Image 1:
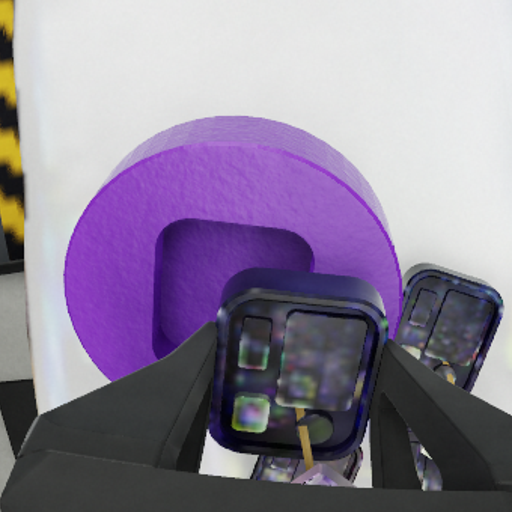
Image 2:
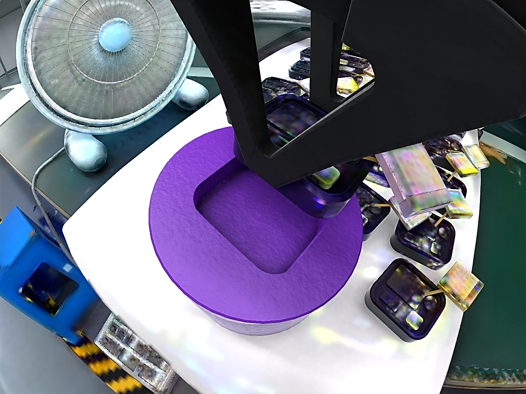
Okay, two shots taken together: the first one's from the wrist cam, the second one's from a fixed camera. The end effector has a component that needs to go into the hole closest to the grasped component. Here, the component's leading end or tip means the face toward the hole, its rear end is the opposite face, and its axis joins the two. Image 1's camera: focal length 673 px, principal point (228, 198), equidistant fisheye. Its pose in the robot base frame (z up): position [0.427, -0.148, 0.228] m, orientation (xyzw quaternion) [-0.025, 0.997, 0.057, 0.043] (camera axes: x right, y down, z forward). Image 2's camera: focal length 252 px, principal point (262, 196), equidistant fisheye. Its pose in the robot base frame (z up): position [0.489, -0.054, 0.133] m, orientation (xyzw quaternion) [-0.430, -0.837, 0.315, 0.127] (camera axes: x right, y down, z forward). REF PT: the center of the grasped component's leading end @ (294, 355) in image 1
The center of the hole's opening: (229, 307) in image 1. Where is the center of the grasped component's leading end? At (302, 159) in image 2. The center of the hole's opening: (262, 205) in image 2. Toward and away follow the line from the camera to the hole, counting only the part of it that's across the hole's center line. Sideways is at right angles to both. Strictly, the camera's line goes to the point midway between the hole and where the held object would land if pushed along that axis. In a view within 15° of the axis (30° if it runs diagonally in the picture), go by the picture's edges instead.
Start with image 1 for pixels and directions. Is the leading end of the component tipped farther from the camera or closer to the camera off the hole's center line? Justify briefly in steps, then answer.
If it were straight, the component would be seen about 36° from end-on
It's seen about 33° from end-on
Its rear end leans 36 - 33 = 3° closer to the camera, so its leading end points farther from the camera
Final answer: farther
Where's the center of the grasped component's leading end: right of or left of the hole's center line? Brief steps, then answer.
Leading end at (294, 355), hole at (229, 307)
Gap along the axis ≈ 17.4 mm
Pushed straight in, it lands at (295, 318)
Its miss has a component of 66.6 px right
Scale that way ≈ 3.62 px/mm
Offset = 66.6 / 3.62 = 18.4 mm
Final answer: right
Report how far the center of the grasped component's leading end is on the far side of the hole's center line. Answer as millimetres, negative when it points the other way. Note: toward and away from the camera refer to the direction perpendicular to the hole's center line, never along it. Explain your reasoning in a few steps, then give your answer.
Image 1: leading end at (294, 355), hole at (229, 307)
Image 2: leading end at (302, 159), hole at (262, 205)
Let g be the gap along the axis, d the offset away from image 1's camera, and s the offset to the right in image 1
s ≈ 18.4 mm
In image 1 it looks 9.3 mm out along the axis: 0.54 g + 0.84 d - 0.08 s = 9.3
In image 2 it looks 23.0 mm out along the axis: 0.49 g - 0.32 d + 0.81 s = 23.0
Solving: g = 17.5 mm, d = 1.6 mm
Final answer: 1.6
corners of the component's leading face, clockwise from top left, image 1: (224, 261), (388, 278), (354, 435), (209, 421)
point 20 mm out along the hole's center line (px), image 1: (221, 349)
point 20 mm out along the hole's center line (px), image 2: (272, 179)
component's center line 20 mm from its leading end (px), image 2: (316, 121)
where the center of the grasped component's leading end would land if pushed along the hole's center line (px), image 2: (290, 182)
